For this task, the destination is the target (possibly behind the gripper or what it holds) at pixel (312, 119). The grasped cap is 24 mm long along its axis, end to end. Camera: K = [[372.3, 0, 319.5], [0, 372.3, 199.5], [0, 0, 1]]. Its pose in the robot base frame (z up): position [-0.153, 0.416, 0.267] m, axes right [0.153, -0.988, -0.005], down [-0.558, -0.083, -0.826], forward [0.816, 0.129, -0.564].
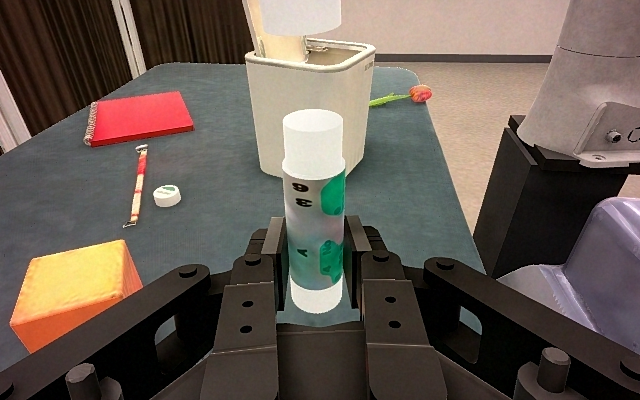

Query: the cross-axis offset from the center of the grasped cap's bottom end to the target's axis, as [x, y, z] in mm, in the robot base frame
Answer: [-2.6, -3.2, 0.0]

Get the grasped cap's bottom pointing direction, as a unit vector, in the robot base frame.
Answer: [0.07, -0.06, -1.00]

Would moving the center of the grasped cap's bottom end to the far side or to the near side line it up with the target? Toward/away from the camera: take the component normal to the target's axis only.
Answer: near side

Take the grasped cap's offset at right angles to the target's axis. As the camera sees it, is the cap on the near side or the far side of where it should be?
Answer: the far side

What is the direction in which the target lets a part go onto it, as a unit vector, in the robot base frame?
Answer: [0.00, 0.00, -1.00]

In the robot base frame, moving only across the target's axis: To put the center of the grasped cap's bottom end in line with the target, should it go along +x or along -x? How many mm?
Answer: 2.6 mm -x

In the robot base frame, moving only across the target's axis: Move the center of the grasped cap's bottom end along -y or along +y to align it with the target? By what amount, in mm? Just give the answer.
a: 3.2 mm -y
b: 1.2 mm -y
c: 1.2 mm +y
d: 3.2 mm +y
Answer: a

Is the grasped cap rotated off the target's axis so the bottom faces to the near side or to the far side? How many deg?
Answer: 3° to the far side

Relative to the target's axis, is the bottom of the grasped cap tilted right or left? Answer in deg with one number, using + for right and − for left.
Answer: +4

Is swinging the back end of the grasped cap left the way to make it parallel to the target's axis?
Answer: no

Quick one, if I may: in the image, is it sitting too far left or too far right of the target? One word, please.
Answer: left

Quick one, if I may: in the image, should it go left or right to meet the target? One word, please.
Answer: right

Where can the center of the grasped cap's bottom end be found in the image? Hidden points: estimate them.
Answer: [302, 25]

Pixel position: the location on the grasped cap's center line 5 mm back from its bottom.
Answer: [300, 7]

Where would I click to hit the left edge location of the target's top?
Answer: [282, 119]

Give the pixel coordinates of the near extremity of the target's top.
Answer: [313, 131]

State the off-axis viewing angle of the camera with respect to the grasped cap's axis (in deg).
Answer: 78

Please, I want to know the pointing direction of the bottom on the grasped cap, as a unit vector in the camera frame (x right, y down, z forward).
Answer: [0.07, 0.79, 0.61]

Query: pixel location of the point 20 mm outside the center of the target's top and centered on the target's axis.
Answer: [311, 57]

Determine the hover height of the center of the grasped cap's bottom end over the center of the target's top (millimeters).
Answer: 28.3

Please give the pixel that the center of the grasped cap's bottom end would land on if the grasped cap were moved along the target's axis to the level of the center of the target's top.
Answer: [304, 115]
